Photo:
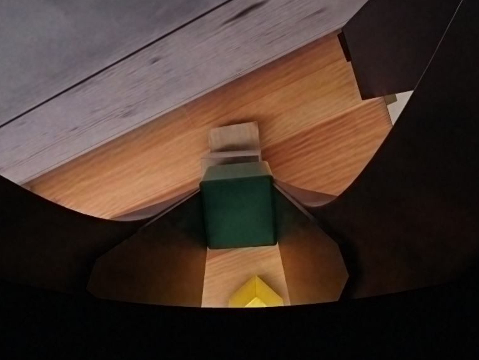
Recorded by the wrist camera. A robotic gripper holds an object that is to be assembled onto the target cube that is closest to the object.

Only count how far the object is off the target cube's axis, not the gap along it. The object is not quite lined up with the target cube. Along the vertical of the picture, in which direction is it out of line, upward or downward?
Downward
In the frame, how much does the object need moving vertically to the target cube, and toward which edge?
2 mm, toward the top edge
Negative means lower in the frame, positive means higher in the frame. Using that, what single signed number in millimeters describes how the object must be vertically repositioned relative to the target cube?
+2 mm
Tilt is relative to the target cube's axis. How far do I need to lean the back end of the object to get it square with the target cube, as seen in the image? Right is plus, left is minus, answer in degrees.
-2°
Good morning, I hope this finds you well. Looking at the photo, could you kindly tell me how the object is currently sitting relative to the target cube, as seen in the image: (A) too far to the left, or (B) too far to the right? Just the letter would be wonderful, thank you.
B
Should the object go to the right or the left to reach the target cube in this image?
The left
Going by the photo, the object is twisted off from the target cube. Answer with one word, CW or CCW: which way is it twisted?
CCW
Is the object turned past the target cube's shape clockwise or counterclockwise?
counterclockwise
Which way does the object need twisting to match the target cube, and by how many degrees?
Clockwise, 2°
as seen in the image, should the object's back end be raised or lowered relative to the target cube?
it should be raised.
